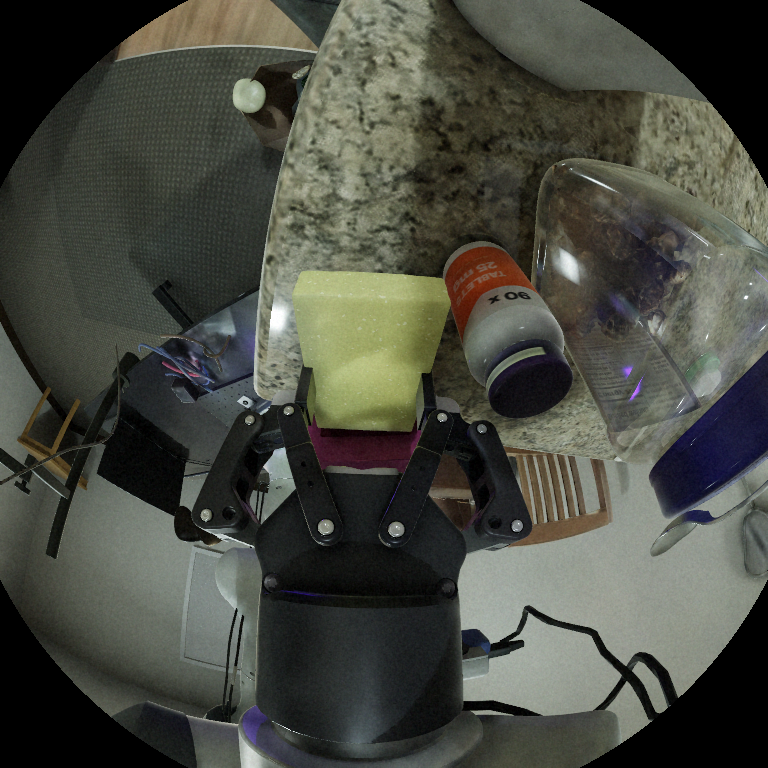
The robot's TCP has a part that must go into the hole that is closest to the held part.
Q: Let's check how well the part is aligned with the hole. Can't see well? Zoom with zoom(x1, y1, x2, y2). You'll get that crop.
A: zoom(210, 250, 490, 530)
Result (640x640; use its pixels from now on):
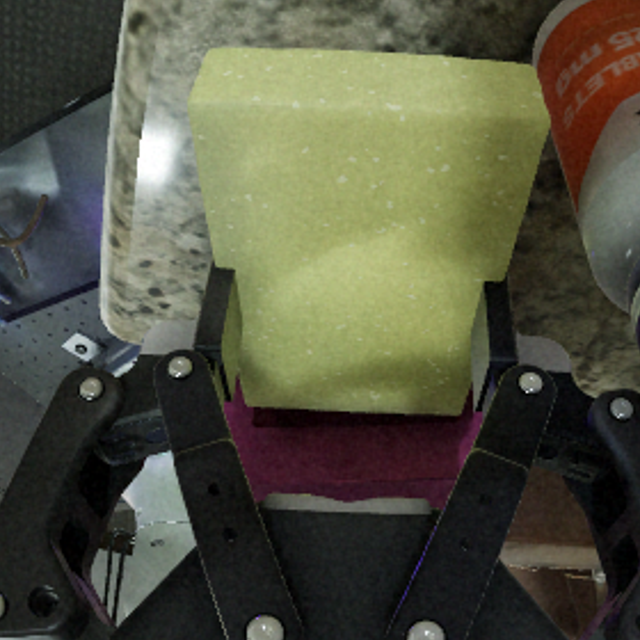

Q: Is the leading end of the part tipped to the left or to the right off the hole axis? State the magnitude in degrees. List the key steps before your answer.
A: Leading end at (354, 385)
50 mm back along its center line: (358, 286)
If it were straight, that would be at (334, 278)
The difference has a component of 22.5 px to the right
At about 3.85 px/mm, that's 22.5 / 3.85 = 5.8 mm
Its tail end leans asin(5.8 / 50) = 7° that way, so its leading end points to the left
So: 7° left

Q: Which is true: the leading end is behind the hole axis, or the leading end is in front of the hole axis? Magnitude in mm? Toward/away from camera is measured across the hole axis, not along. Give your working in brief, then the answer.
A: Leading end at (354, 385), hole at (355, 398)
Gap along the axis ≈ 10.1 mm
Pushed straight in, it lands at (357, 402)
Its miss has a component of 4.7 px toward the viewer
Scale that way ≈ 2.53 px/mm
Offset = 4.7 / 2.53 = 1.9 mm
So: 1.9 mm in front

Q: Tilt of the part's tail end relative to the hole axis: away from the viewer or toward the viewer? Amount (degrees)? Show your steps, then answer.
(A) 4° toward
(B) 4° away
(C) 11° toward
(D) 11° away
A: Leading end at (354, 385)
50 mm back along its center line: (358, 286)
If it were straight, that would be at (334, 278)
The difference has a component of 11.0 px toward the viewer
At about 2.82 px/mm, that's 11.0 / 2.82 = 3.9 mm
Its tail end leans asin(3.9 / 50) = 4° that way, so its leading end points away from the viewer
So: A
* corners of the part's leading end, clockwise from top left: (252, 353), (458, 363), (461, 417), (244, 408)
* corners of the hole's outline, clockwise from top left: (258, 374), (457, 367), (461, 422), (251, 428)
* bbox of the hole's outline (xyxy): [251, 367, 461, 428]
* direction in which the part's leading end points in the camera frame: [-0.08, 0.61, 0.79]
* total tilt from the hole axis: 8°
